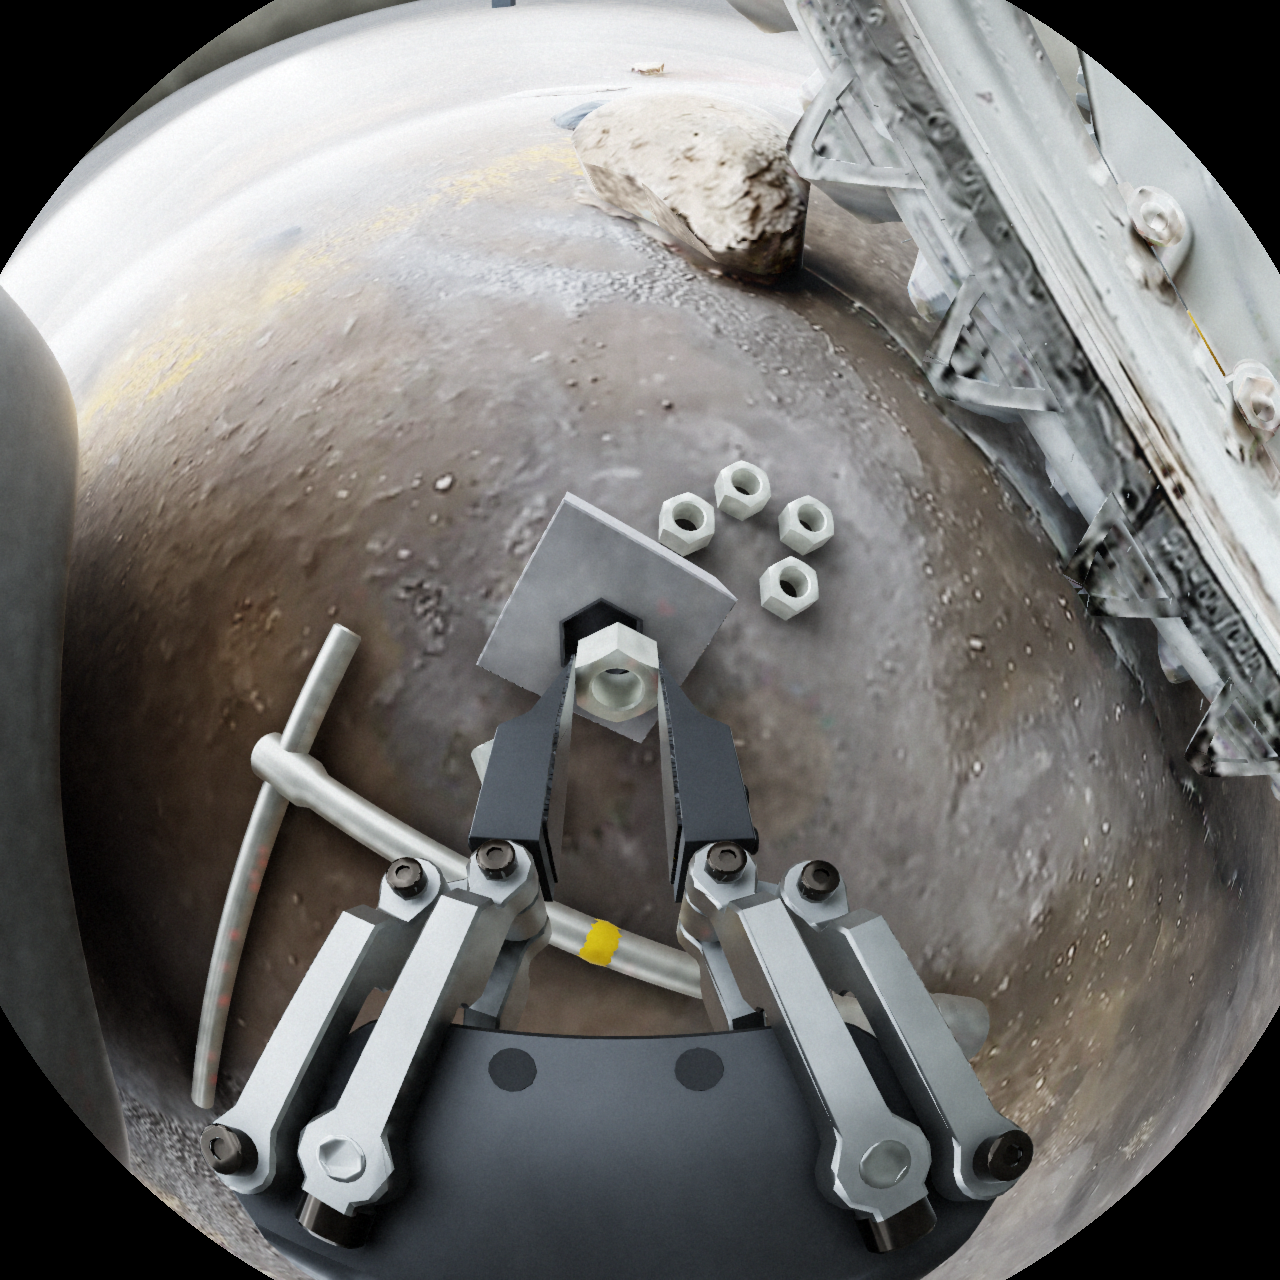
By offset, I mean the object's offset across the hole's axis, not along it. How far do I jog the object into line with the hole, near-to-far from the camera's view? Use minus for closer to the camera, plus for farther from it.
-2.4 mm

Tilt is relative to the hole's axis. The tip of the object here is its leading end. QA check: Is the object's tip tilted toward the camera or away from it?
The tip is tilted 12.0° toward the camera.

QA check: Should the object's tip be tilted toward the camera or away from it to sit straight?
The tip should be tilted 12.0° away from the camera.

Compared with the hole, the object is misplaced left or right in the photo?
Right

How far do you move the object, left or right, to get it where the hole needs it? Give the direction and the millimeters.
3.8 mm left

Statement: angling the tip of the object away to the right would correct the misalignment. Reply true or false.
false
